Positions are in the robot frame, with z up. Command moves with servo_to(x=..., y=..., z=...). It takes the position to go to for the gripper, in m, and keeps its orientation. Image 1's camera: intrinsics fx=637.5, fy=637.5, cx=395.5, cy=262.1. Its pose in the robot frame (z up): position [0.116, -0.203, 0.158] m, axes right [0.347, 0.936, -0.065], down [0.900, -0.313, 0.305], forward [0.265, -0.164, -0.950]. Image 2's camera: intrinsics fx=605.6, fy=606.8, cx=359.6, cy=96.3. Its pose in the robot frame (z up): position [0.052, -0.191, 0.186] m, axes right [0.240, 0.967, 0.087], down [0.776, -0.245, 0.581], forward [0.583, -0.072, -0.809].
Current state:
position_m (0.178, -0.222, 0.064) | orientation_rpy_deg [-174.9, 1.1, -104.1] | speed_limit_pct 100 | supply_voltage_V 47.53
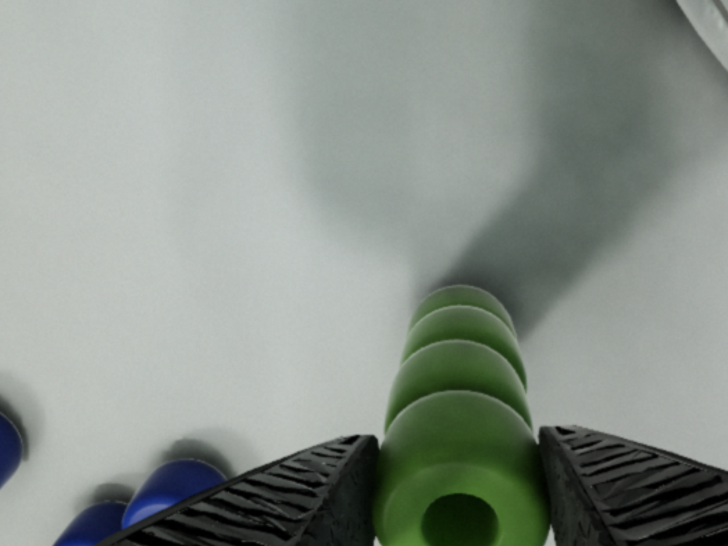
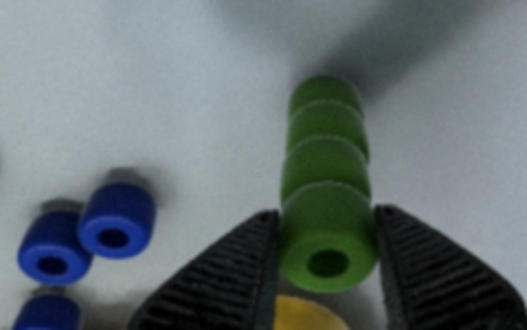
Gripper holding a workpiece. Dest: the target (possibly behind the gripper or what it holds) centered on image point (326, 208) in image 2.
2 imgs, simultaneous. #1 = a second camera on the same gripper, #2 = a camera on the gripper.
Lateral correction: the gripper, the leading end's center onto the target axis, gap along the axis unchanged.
servo_to(x=0.178, y=-0.222, z=0.064)
